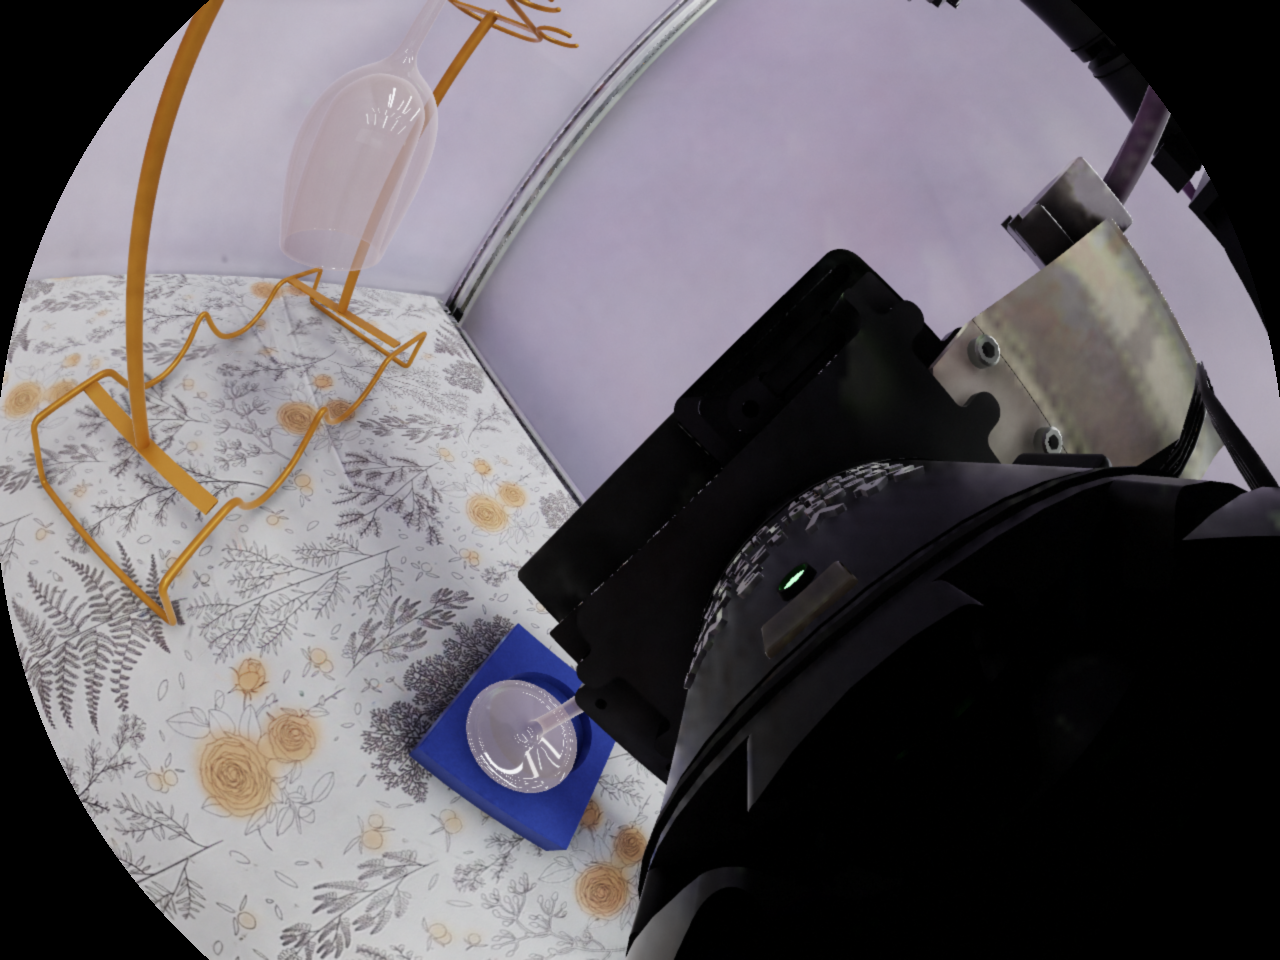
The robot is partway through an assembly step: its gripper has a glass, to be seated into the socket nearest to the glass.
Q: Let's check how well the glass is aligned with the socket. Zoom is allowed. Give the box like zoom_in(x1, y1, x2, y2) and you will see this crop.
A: zoom_in(380, 600, 640, 860)
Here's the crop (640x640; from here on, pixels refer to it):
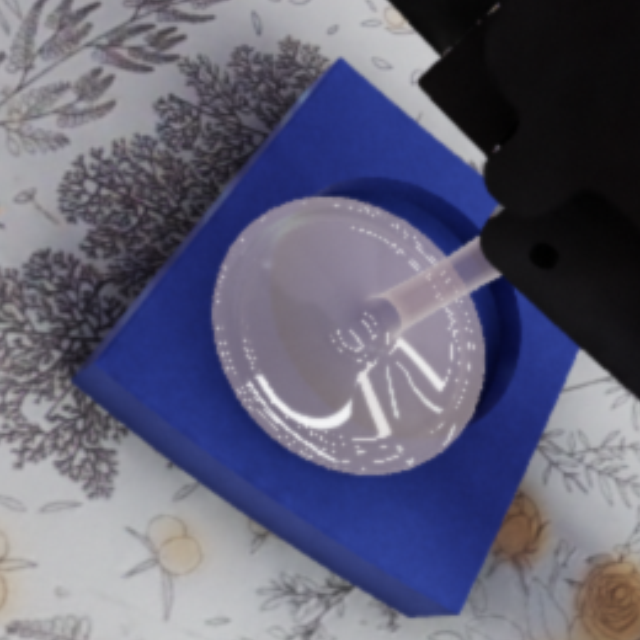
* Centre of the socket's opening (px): (401, 304)
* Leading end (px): (352, 333)
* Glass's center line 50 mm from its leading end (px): (458, 275)
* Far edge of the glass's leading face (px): (455, 278)
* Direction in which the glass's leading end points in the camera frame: [-0.61, 0.64, 0.46]
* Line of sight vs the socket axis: 33°
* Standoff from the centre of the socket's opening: 6.1 mm
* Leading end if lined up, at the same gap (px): (413, 298)
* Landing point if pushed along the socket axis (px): (341, 339)
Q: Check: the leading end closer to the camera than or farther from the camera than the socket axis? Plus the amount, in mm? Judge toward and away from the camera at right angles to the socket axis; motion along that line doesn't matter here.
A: Closer, 20.4 mm
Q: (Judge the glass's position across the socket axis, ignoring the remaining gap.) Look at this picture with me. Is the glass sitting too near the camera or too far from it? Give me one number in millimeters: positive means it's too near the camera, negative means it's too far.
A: +20.4 mm
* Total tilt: 0°
